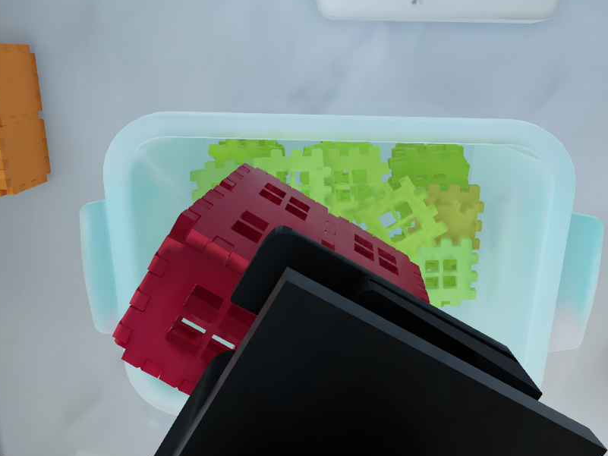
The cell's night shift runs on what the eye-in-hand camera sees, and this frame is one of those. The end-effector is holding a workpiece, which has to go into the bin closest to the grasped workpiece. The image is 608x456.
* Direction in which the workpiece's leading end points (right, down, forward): [0.06, -0.27, 0.96]
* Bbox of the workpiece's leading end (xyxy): [199, 160, 417, 337]
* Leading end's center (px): (307, 253)
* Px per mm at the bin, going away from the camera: 1.7

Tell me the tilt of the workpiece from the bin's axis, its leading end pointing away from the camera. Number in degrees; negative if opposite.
1
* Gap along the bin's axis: 4.3 mm

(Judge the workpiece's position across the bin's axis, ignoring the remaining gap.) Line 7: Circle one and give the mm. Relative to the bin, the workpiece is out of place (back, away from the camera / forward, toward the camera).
Forward, toward the camera, 19.2 mm
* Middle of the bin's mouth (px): (333, 286)
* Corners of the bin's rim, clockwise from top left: (115, 133), (564, 144), (520, 417), (144, 403)

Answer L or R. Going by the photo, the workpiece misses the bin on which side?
L
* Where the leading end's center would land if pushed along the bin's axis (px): (308, 250)

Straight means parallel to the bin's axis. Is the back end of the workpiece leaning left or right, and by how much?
Left, 2°

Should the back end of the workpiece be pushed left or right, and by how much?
Right, 2°
